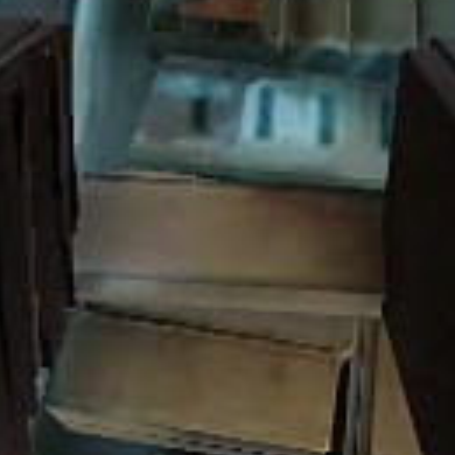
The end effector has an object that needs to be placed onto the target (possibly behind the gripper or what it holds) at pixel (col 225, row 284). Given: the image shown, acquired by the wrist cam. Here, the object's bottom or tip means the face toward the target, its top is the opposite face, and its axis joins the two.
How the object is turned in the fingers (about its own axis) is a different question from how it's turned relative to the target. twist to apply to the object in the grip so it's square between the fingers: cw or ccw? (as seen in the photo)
ccw

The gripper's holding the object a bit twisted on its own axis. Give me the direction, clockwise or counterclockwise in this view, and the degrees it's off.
Clockwise, 2°

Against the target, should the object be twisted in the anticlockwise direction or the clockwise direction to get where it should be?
clockwise

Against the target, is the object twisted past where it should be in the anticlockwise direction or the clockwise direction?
anticlockwise

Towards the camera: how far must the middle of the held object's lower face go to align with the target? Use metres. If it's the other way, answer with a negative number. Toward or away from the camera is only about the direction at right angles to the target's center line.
0.0004
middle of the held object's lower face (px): (231, 257)
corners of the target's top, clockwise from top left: (100, 216), (366, 261), (356, 354), (77, 307)
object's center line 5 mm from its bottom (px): (232, 237)
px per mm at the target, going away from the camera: 7.9
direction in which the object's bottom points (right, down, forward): [-0.06, 0.48, 0.87]
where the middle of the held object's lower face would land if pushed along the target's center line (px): (229, 281)
